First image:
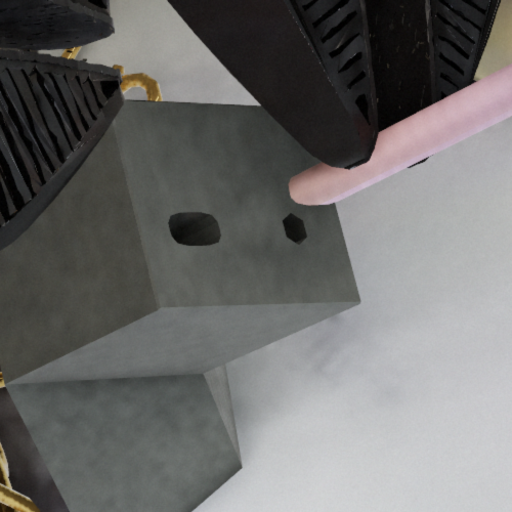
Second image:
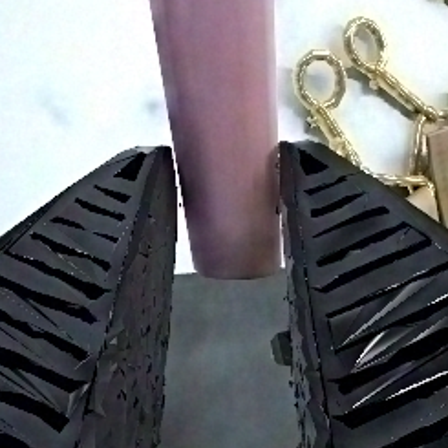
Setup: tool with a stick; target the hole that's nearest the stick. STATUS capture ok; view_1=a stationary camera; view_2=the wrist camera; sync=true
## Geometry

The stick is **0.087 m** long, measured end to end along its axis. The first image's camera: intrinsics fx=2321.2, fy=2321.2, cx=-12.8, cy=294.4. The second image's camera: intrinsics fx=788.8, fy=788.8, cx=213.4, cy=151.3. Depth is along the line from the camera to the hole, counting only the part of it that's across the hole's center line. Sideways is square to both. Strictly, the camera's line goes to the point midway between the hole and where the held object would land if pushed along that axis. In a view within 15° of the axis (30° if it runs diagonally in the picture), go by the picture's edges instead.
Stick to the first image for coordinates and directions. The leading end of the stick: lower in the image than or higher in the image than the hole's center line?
lower

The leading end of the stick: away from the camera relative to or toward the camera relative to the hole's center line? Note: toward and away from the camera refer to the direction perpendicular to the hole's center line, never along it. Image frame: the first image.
away

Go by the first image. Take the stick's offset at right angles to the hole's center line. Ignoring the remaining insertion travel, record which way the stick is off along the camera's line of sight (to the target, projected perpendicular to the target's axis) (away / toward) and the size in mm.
Away, 7 mm

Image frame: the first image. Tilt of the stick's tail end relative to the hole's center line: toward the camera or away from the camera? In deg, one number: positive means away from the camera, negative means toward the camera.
-5.4

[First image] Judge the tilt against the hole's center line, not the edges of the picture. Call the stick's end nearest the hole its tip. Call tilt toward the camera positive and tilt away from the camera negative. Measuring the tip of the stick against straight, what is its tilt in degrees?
-5.4°

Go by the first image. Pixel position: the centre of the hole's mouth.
x=194, y=228

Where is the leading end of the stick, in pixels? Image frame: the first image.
x=308, y=192

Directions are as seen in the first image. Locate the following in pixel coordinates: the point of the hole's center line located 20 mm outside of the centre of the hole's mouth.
x=269, y=190

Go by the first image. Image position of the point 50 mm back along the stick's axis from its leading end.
x=506, y=92

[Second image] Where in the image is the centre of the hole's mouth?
x=310, y=346

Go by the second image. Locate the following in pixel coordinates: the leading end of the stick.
x=238, y=268

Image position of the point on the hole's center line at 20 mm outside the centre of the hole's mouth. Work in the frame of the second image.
x=299, y=276

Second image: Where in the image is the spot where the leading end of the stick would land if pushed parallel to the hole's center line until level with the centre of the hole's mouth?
x=257, y=343

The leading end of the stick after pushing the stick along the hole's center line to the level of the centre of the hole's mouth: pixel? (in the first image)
x=228, y=233
